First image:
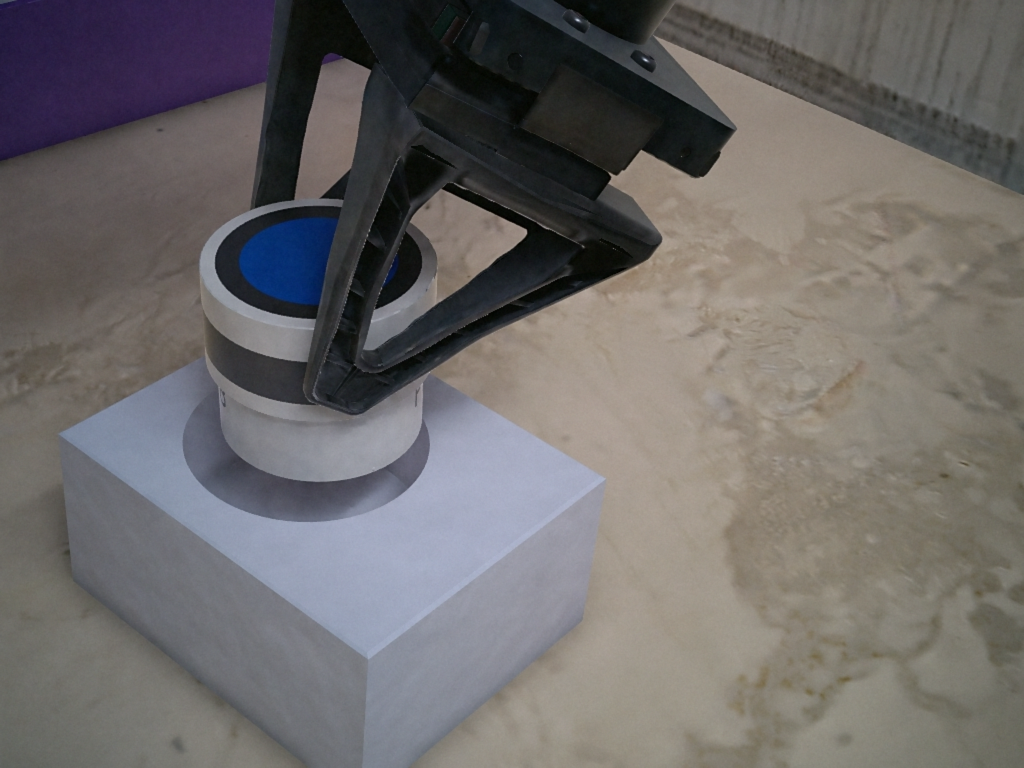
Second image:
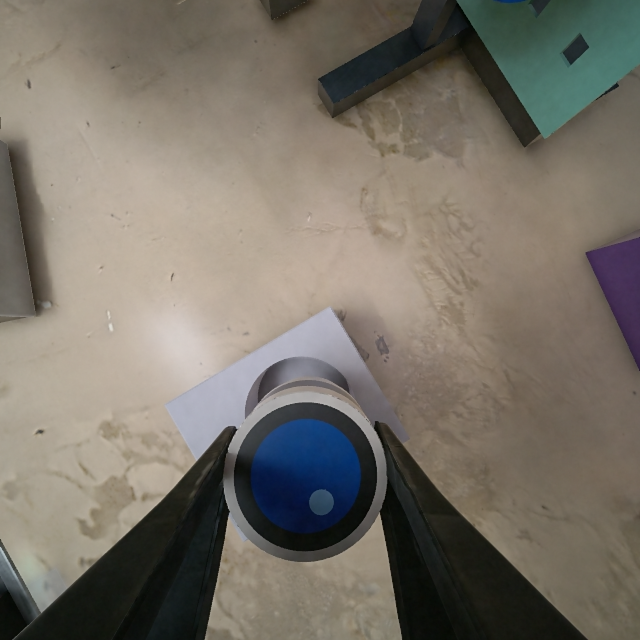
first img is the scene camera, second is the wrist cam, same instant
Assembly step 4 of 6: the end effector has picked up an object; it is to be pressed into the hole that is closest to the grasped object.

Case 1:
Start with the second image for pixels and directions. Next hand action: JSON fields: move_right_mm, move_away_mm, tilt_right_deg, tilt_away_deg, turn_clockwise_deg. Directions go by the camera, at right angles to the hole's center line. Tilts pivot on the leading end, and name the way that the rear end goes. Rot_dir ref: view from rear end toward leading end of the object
{"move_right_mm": -4.9, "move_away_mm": -4.1, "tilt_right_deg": 0, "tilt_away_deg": 2, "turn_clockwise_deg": 0}
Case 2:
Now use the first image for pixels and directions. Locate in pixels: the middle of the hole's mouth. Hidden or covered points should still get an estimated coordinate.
(307, 439)
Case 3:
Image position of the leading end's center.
(322, 417)
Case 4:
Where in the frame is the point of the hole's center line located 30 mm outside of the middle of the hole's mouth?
(309, 339)
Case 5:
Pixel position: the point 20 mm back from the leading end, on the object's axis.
(320, 351)
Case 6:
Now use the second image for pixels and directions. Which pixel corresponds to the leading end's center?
(309, 423)
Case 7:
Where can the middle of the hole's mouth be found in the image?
(301, 412)
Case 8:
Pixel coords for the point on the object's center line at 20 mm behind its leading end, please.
(308, 440)
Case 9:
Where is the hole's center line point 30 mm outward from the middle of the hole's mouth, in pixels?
(296, 439)
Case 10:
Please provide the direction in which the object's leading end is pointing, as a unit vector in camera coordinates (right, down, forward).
[-0.02, 0.07, 1.00]
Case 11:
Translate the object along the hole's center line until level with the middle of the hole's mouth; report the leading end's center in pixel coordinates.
(309, 421)
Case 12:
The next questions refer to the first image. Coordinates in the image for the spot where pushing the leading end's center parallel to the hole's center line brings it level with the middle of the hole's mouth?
(321, 425)
